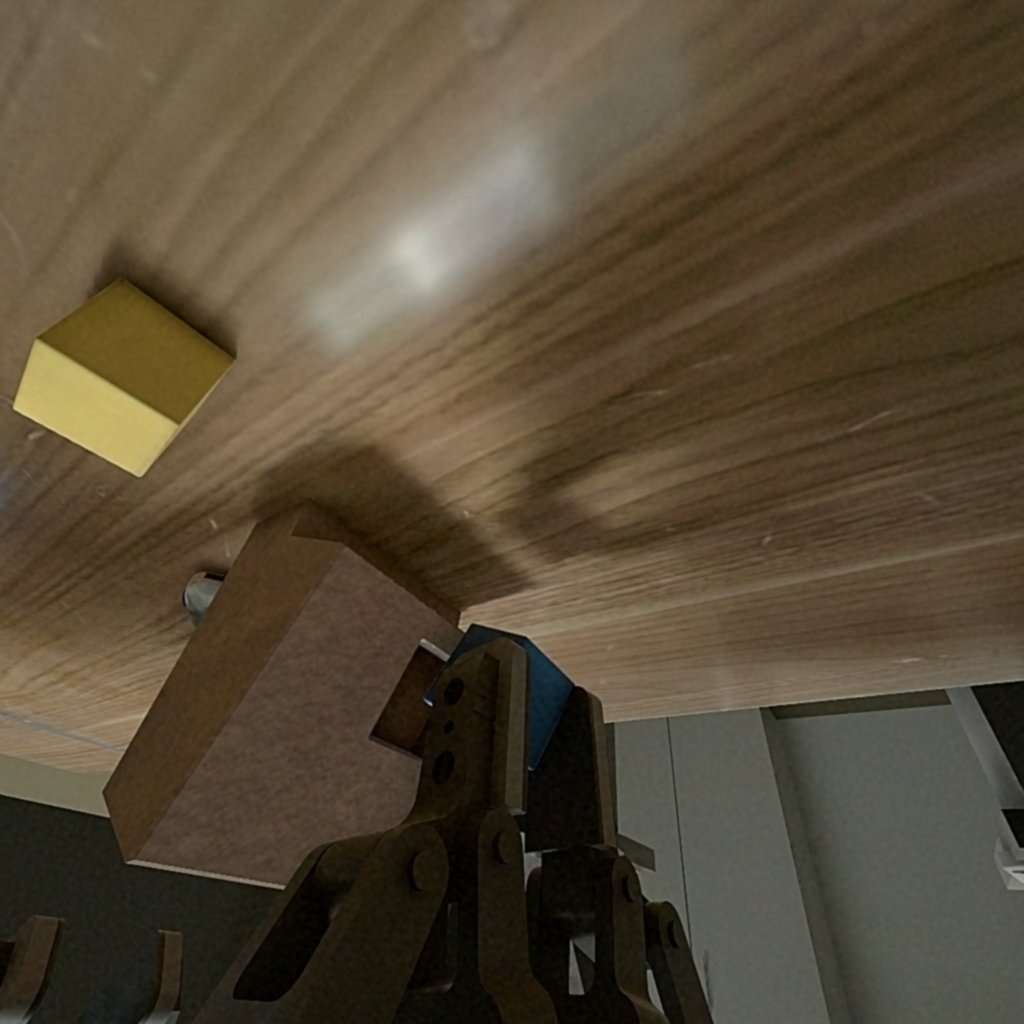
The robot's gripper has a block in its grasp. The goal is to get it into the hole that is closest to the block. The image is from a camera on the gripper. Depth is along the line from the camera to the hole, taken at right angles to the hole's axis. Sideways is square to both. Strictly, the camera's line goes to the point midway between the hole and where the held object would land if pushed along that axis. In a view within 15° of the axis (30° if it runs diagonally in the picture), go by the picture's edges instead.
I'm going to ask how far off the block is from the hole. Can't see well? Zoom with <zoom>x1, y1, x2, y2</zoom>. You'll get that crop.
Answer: <zoom>310, 500, 660, 850</zoom>
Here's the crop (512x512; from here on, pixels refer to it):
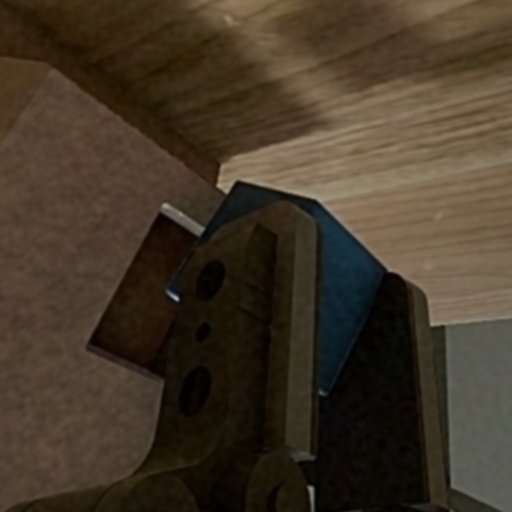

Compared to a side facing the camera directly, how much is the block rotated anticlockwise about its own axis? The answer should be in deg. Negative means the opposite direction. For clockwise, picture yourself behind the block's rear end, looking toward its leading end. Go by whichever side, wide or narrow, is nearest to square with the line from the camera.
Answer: -13.6

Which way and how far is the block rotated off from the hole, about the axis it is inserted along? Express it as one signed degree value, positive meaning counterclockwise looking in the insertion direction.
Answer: -6.3°

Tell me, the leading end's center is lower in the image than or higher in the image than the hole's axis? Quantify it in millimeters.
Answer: higher, 11.0 mm

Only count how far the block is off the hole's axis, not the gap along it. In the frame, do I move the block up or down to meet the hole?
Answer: down

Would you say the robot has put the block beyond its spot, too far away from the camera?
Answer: Yes

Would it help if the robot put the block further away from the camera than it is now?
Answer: No

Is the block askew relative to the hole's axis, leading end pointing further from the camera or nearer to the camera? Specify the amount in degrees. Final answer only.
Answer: further, 7.0°

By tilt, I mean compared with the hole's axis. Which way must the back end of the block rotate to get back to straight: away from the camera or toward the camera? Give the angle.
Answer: Away from the camera, 7.0°
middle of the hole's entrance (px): [176, 300]
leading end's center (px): [240, 265]
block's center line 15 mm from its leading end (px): [286, 283]
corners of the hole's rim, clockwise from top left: [164, 201], [251, 259], [187, 395], [83, 349]
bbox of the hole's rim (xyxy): [83, 201, 251, 395]
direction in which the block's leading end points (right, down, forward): [-0.64, 0.03, 0.77]
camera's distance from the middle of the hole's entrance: 15.7 cm
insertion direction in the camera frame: [-0.72, -0.02, 0.70]

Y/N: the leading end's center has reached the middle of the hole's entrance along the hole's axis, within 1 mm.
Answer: no
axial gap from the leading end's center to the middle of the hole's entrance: 7.4 mm
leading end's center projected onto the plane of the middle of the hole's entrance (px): [217, 256]
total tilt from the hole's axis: 7.0°
